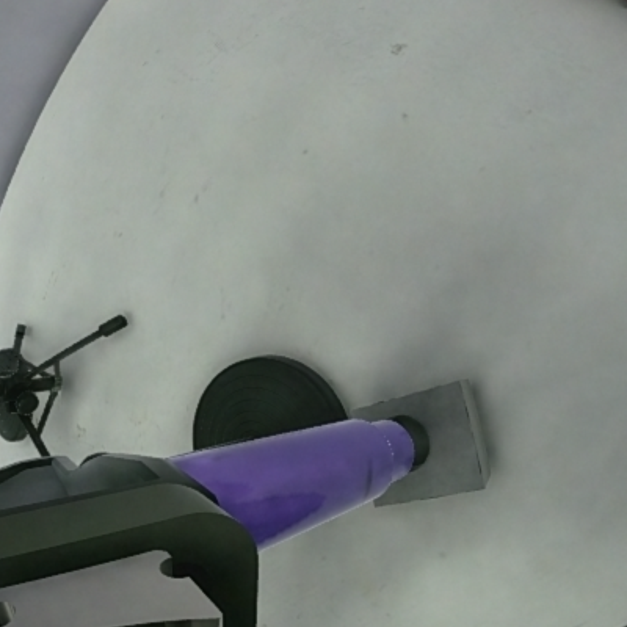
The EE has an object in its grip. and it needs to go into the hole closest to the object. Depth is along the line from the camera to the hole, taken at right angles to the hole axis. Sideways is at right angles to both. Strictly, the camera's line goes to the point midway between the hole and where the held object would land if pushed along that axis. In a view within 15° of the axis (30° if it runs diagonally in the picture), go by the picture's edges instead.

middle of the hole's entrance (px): [401, 444]
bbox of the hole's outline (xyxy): [374, 415, 429, 473]
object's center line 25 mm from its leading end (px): [353, 462]
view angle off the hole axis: 19 degrees
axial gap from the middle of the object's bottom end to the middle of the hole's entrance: 18.9 mm
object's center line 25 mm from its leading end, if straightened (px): [368, 461]
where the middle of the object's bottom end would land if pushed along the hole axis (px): [402, 442]
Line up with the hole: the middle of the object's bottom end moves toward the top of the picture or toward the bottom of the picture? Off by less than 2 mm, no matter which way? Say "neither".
neither
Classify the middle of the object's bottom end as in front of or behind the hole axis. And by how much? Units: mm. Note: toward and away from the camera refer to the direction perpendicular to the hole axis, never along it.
in front, 0.6 mm
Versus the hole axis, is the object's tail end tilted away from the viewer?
yes
